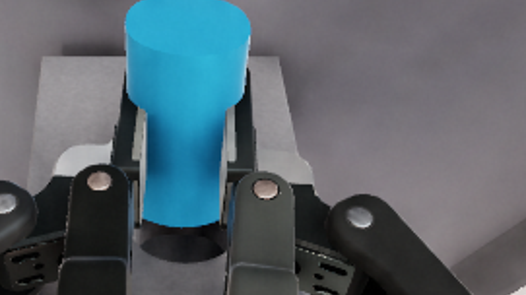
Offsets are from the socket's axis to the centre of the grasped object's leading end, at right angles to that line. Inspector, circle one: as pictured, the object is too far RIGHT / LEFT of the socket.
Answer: Left

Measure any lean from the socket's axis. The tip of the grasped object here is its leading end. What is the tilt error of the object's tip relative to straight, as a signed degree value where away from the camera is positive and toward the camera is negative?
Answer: -6°

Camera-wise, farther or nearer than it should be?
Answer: Farther
